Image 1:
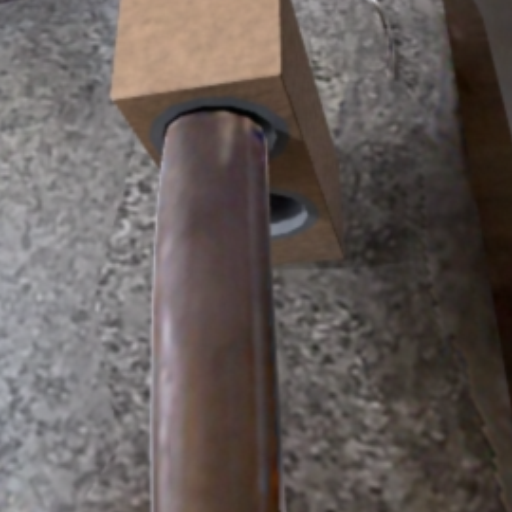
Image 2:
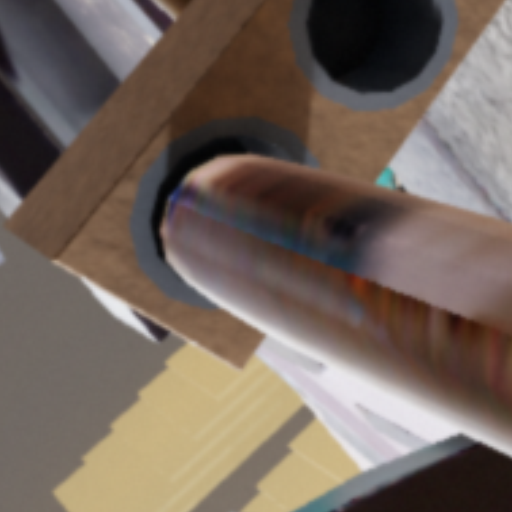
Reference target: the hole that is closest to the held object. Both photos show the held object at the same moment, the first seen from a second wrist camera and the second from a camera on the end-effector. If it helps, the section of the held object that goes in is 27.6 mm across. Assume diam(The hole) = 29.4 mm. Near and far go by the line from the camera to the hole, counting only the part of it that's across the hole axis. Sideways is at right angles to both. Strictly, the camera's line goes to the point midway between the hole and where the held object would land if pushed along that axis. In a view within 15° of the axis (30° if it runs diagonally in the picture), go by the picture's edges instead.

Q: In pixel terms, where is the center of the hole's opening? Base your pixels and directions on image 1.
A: (219, 137)
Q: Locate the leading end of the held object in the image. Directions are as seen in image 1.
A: (215, 137)
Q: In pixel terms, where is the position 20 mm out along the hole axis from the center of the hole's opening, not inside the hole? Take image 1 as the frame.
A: (217, 206)
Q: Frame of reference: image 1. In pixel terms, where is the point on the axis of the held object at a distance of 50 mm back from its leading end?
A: (212, 326)
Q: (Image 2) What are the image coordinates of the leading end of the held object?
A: (231, 221)
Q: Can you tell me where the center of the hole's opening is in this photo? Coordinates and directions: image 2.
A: (232, 212)
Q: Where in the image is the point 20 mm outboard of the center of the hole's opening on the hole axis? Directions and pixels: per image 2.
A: (274, 230)
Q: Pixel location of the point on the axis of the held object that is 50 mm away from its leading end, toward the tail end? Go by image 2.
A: (346, 269)
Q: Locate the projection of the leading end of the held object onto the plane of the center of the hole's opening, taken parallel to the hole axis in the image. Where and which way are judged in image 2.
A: (229, 220)
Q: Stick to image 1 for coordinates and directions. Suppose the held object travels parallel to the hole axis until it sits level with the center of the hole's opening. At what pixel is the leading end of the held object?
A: (215, 134)
